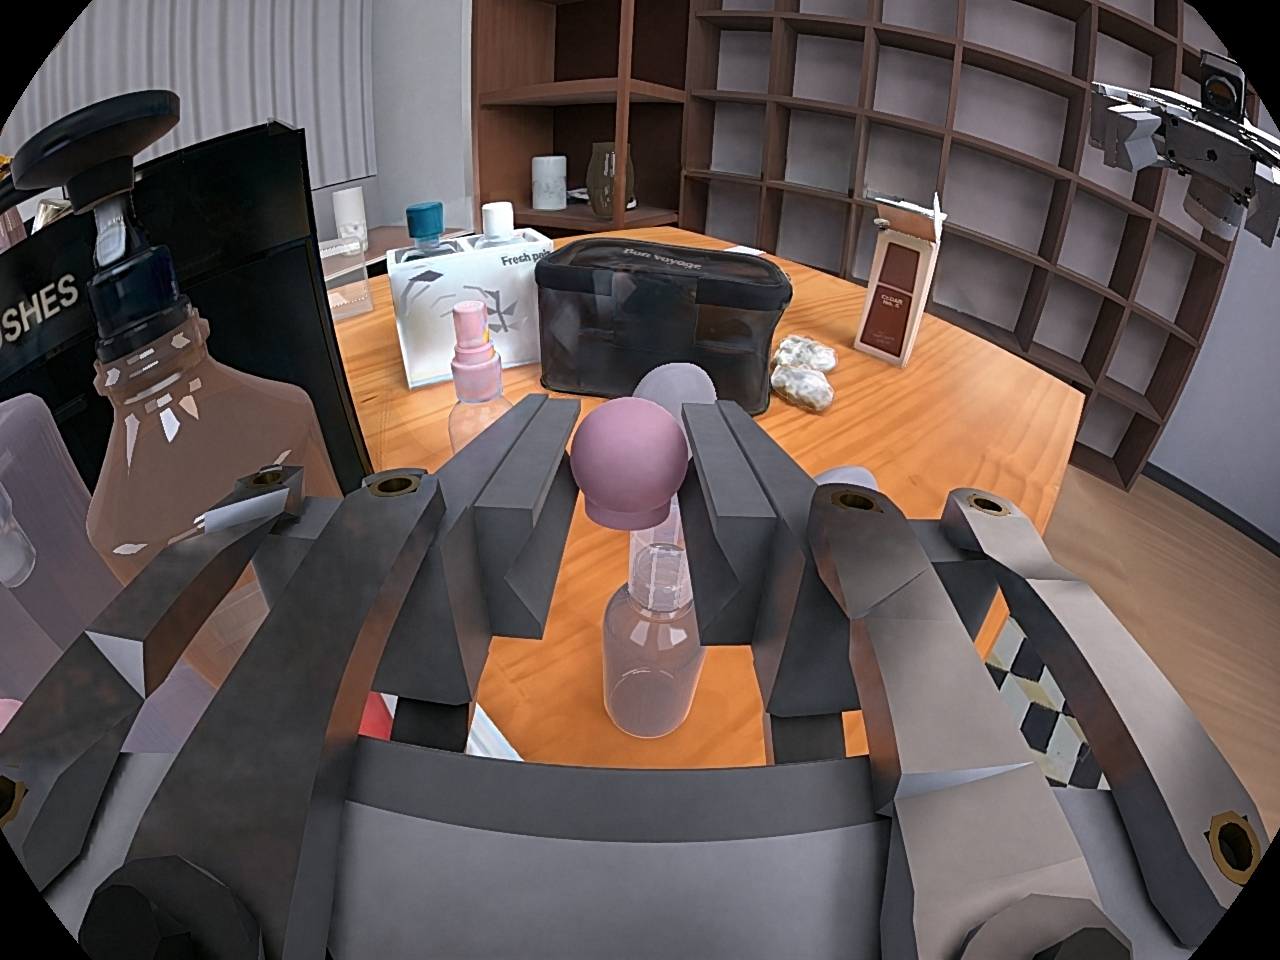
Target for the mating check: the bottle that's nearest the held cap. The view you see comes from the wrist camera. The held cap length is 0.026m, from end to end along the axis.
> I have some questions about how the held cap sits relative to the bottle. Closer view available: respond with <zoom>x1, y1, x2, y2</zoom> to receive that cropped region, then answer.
<zoom>460, 300, 740, 580</zoom>
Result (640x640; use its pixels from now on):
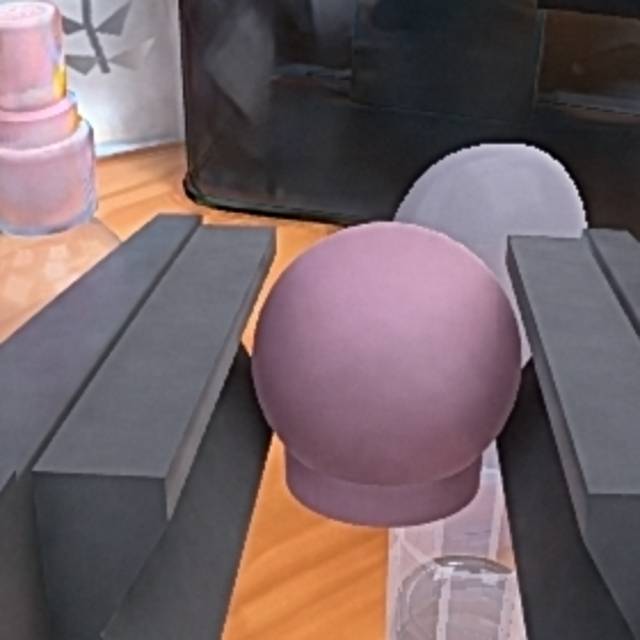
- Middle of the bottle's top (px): (476, 519)
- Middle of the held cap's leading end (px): (382, 478)
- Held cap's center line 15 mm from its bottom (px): (387, 337)
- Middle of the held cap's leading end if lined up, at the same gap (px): (480, 481)
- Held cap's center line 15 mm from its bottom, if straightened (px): (387, 356)

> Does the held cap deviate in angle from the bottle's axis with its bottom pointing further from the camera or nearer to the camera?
Nearer

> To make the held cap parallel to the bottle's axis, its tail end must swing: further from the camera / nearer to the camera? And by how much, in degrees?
Nearer, 13.1°

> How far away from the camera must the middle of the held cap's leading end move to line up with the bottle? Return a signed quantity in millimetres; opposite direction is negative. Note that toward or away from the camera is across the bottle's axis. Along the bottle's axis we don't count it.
1

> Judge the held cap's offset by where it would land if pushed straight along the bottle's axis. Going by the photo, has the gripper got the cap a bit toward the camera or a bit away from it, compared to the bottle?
A bit toward the camera, 1 mm.

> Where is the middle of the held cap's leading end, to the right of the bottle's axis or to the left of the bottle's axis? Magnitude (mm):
Left, 10 mm

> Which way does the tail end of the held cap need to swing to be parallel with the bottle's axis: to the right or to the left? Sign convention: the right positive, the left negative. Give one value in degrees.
0.8

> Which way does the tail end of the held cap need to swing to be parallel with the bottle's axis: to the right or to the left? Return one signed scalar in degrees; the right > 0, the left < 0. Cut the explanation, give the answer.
0.8
